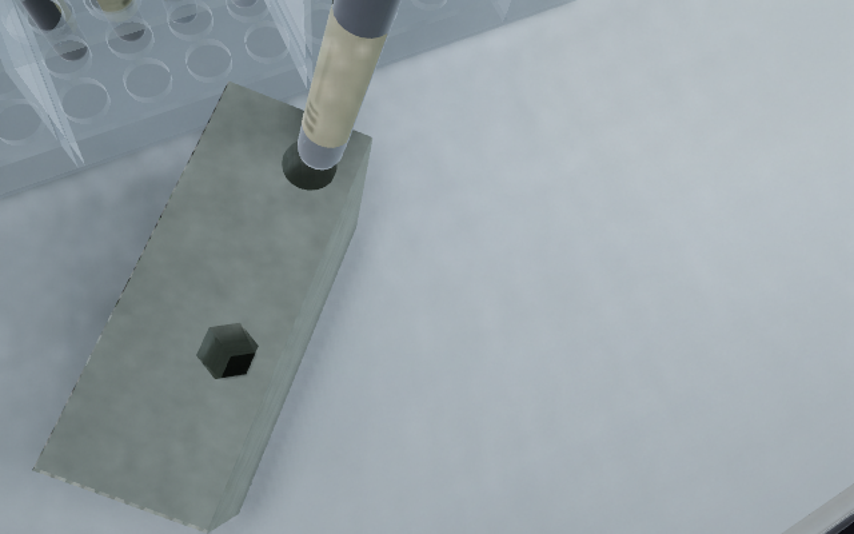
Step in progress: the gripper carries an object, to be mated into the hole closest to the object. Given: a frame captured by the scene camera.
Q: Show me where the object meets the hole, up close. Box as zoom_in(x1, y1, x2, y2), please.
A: zoom_in(210, 40, 400, 230)
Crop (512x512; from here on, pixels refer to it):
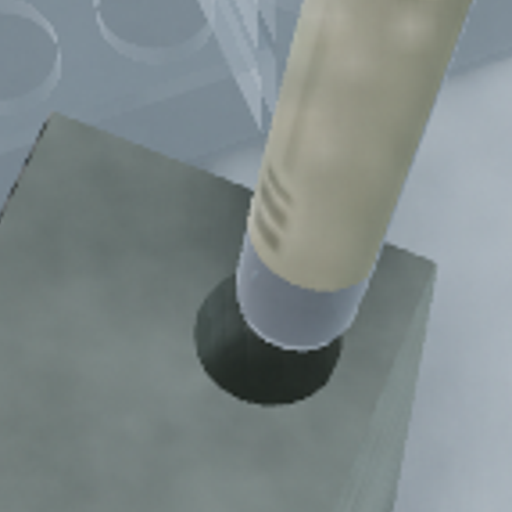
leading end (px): (292, 307)
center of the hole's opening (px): (270, 335)
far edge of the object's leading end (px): (292, 257)
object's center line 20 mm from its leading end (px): (339, 159)
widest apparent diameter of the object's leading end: 117 px
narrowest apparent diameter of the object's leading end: 97 px
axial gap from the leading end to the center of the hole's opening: 2.1 mm
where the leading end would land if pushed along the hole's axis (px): (292, 318)
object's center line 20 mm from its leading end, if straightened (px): (295, 185)

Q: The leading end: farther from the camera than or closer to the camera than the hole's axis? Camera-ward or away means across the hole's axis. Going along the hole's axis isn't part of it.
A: farther

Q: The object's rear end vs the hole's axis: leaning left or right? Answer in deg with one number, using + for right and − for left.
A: 9

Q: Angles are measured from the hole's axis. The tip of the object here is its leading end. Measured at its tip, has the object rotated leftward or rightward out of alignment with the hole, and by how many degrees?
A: Leftward, 9°

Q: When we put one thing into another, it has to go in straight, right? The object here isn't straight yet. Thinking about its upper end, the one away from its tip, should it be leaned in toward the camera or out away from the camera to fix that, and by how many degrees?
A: In toward the camera, 7 degrees.

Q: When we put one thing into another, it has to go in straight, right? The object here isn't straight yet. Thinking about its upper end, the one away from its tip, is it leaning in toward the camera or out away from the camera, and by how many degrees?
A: Out away from the camera, 7 degrees.
